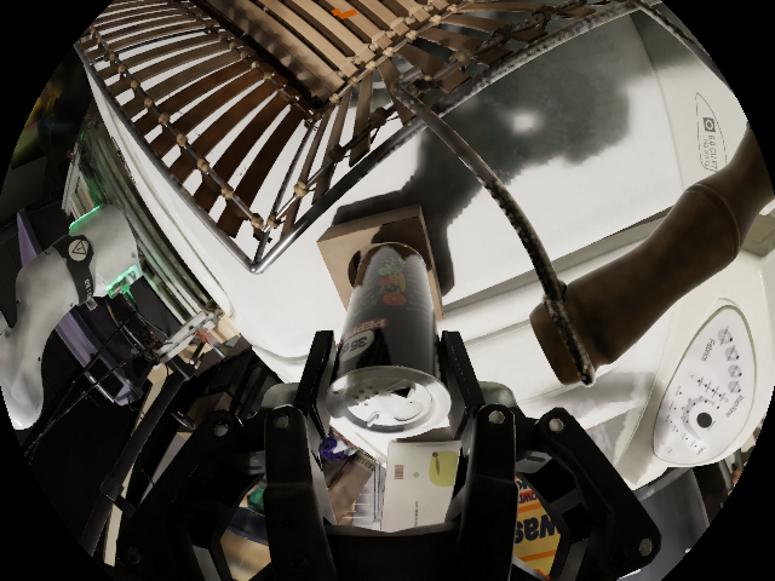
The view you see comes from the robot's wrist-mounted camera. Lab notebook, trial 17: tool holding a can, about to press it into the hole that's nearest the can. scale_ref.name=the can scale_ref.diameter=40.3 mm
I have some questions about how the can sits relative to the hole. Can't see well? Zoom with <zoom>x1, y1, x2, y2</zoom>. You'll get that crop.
<zoom>220, 120, 580, 480</zoom>
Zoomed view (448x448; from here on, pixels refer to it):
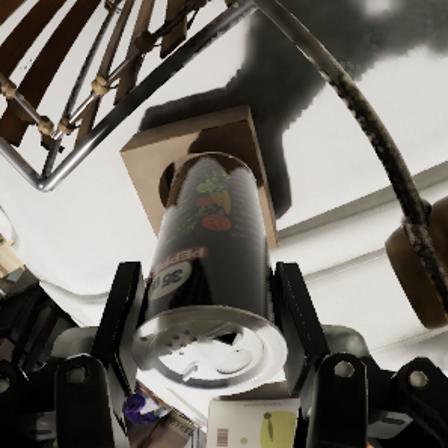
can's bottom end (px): (213, 191)
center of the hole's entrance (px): (201, 193)
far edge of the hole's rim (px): (193, 227)
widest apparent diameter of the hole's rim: 86 px
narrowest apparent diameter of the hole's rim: 74 px
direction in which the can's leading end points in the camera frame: [0.03, -0.51, 0.86]
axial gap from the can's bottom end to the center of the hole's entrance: 11.7 mm
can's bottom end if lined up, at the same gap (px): (198, 205)
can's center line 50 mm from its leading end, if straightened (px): (200, 261)
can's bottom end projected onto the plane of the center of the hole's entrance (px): (216, 180)
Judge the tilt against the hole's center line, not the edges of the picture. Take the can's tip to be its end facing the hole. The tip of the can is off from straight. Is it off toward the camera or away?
away
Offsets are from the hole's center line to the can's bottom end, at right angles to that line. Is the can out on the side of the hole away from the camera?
No
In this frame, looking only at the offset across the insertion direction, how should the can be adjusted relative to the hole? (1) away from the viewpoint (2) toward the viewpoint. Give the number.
1
